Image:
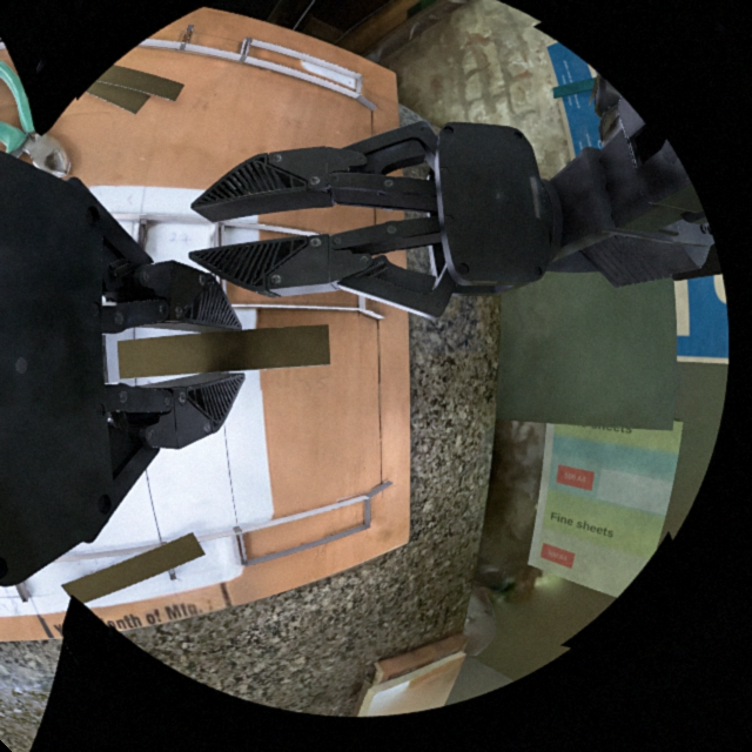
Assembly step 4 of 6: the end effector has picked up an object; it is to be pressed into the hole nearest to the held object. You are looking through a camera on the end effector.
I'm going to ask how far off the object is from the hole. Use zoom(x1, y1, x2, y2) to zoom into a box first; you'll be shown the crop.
zoom(40, 240, 250, 450)
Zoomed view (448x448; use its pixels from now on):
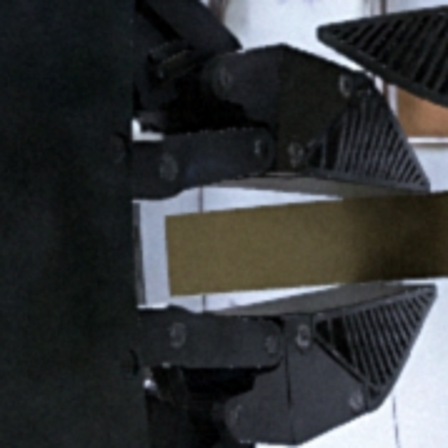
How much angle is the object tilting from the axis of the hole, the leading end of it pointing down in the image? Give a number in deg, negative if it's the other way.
0
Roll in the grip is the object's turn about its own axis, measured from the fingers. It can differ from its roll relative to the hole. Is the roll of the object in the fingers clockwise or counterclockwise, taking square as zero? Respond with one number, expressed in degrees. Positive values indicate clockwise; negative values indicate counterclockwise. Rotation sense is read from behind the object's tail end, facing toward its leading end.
0
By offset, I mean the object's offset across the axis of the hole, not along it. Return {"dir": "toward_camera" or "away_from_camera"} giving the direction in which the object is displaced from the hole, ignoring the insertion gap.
{"dir": "toward_camera"}
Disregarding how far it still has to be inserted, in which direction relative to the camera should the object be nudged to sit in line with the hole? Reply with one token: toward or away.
away
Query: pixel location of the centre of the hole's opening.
(138, 267)
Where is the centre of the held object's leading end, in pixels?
(167, 257)
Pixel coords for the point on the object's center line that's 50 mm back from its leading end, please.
(321, 243)
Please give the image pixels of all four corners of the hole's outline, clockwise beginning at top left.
(134, 225), (137, 225), (143, 308), (140, 308)
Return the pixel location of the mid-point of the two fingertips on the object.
(388, 239)
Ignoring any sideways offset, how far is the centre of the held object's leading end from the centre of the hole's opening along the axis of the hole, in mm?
13.7 mm
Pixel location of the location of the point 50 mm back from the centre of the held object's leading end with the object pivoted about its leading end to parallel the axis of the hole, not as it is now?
(322, 243)
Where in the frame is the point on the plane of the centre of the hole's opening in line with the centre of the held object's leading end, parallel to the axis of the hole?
(129, 260)
